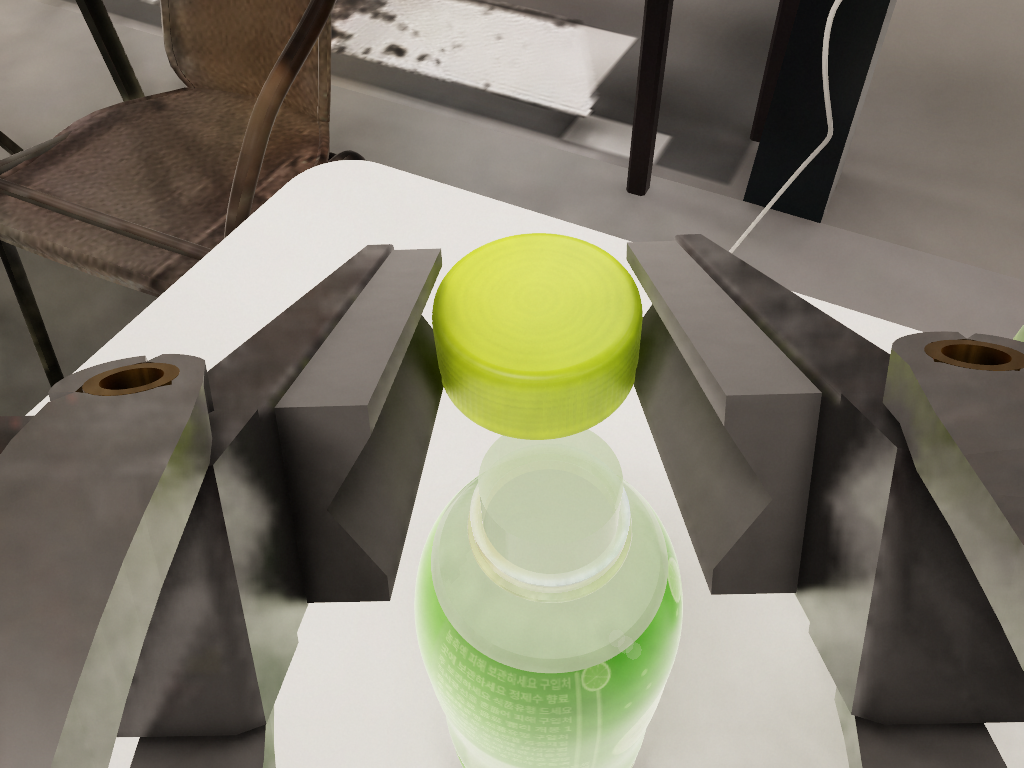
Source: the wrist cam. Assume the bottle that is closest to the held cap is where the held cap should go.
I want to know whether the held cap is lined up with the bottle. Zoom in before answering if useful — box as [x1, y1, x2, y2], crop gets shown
[300, 170, 750, 620]
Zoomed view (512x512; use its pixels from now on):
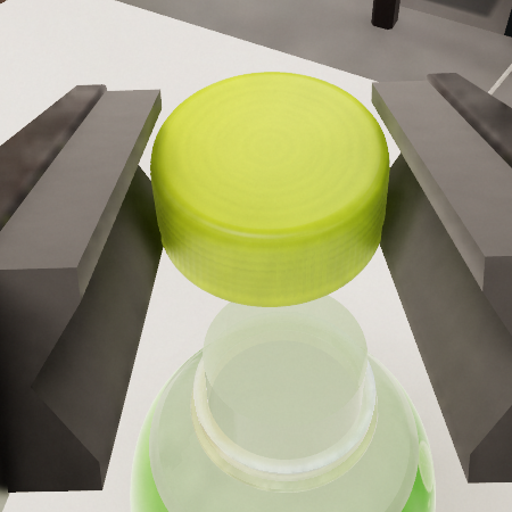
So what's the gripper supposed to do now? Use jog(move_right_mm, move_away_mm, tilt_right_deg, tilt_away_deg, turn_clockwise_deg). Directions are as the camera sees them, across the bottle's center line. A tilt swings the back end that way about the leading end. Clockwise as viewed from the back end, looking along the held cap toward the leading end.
jog(2.2, -5.3, 1, 1, 0)
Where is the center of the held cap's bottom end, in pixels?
(270, 213)
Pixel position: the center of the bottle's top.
(285, 351)
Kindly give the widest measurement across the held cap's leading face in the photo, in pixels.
227 px
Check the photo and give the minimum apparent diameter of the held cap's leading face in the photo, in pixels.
174 px
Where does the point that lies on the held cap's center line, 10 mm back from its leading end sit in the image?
(269, 162)
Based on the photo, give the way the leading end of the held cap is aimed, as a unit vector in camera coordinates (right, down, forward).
[0.04, 0.61, 0.79]
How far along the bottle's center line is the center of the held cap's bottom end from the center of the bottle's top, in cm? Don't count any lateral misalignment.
2.7 cm
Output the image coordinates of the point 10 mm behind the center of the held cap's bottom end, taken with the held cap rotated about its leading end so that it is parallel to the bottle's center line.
(270, 161)
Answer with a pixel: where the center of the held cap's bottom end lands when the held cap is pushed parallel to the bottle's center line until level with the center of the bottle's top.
(271, 322)
